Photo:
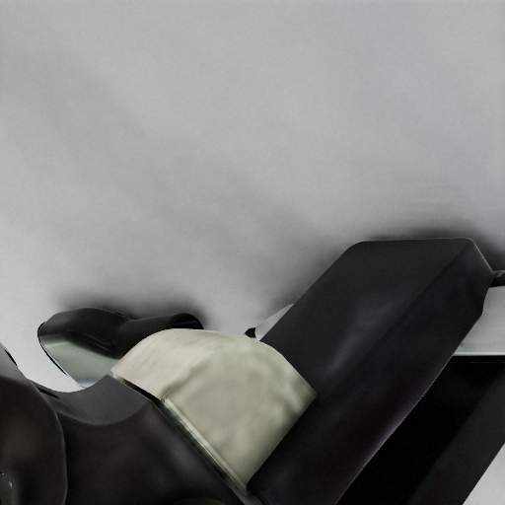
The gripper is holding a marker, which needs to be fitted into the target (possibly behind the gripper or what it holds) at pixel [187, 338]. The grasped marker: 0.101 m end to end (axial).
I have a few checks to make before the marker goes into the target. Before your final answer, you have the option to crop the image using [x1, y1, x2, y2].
[150, 280, 290, 420]
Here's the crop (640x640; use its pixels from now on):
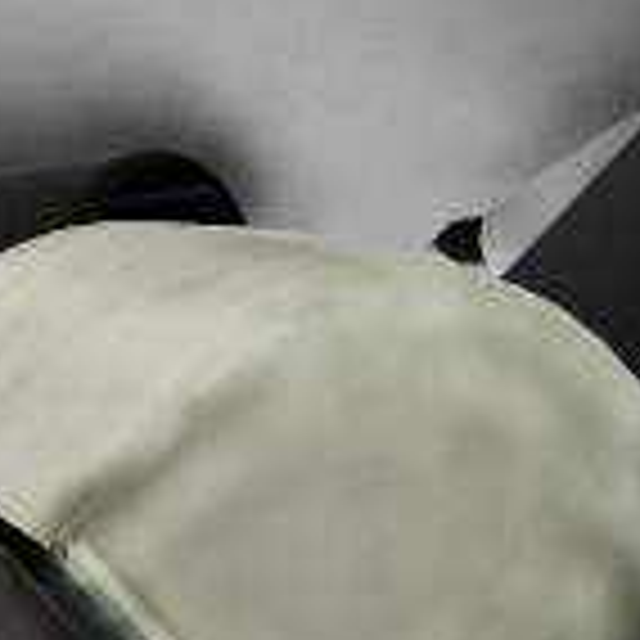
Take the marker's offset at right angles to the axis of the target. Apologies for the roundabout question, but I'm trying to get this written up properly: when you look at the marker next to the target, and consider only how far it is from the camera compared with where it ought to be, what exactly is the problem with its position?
It's too far from the camera
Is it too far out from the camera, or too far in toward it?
Too far out from the camera, 3.4 mm.
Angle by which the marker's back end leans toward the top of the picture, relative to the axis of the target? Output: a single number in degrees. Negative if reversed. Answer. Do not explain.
-1.2
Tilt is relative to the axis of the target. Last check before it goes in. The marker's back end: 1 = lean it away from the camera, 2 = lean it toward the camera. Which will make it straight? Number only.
1
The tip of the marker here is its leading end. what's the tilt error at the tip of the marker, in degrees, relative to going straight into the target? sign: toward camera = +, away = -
-7.5°
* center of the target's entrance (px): (170, 267)
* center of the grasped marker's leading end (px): (428, 244)
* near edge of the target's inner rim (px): (88, 275)
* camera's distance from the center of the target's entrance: 11.1 cm
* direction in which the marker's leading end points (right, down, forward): [-0.63, 0.15, 0.76]
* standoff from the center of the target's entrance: 12.0 mm
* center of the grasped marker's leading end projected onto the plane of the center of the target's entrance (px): (230, 264)
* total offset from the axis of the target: 3.4 mm
